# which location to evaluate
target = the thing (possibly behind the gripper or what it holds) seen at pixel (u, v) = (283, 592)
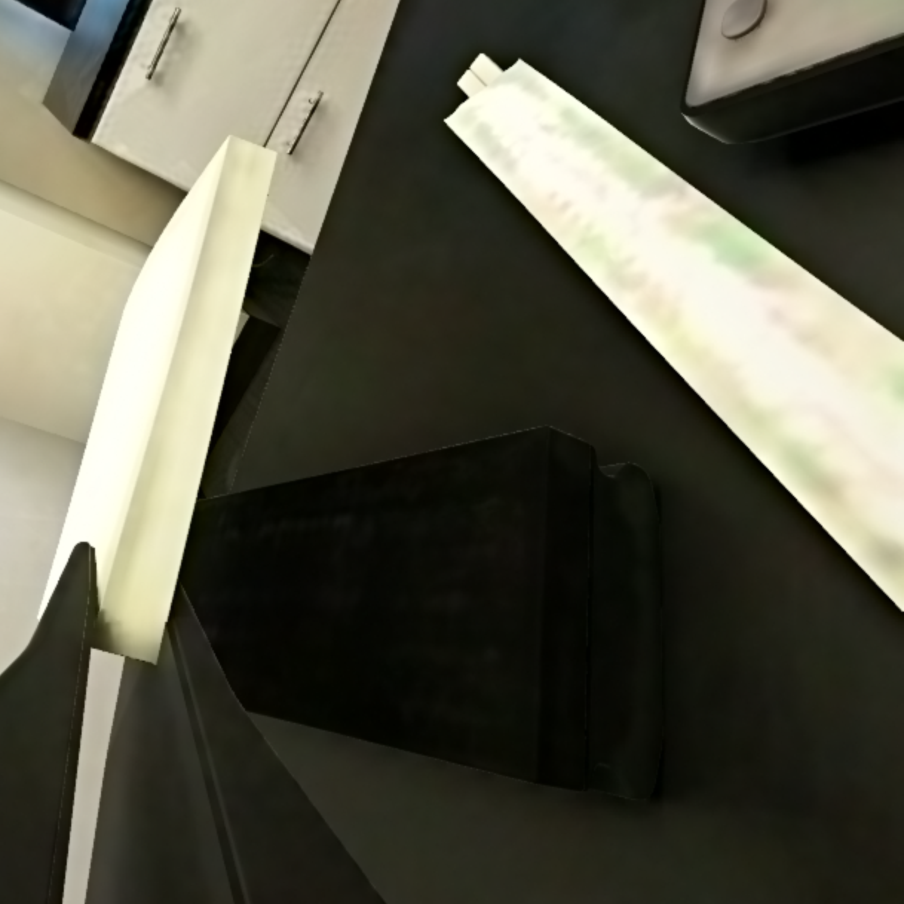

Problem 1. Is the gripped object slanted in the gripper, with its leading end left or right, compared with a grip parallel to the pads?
right
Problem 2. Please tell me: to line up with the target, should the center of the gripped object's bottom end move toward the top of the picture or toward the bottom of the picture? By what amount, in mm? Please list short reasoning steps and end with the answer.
Leading end at x=159, y=434, target at x=283, y=592
Gap along the axis ≈ 44.8 mm
Pushed straight on, it lands at x=345, y=496
Its miss has a component of 109.7 px toward the top of the picture
Scale that way ≈ 4.65 px/mm
Offset = 109.7 / 4.65 = 23.6 mm
=> down, 23.6 mm
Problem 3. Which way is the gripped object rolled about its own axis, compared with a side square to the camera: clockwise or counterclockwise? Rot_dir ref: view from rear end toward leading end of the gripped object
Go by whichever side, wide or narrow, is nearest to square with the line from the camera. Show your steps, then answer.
Across its leading end, its midline runs from x=105, y=642 to x=205, y=256
Square to the camera, that would run from x=97, y=631 to x=219, y=241
So it's rolled about 14° counterclockwise
=> counterclockwise
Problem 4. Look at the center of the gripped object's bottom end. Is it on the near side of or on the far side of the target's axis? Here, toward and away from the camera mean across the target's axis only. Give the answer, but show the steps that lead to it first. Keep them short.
Leading end at x=159, y=434, target at x=283, y=592
Gap along the axis ≈ 44.8 mm
Pushed straight on, it lands at x=345, y=496
Its miss has a component of 35.9 px to the near side
Scale that way ≈ 2.81 px/mm
Offset = 35.9 / 2.81 = 12.8 mm
=> near side
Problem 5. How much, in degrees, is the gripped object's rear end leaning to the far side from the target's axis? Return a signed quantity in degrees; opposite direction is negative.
+12
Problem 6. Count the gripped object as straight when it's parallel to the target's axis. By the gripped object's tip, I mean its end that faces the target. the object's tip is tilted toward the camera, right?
yes
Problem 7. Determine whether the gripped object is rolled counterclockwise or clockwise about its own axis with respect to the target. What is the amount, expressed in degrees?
clockwise, 3°
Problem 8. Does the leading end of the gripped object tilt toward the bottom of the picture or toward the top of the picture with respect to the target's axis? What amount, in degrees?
0°
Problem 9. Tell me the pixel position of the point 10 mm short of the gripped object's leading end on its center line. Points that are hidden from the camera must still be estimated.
x=109, y=418
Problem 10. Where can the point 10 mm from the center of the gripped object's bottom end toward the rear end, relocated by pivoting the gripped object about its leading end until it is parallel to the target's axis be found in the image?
x=112, y=418
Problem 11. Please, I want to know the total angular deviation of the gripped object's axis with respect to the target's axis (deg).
12°
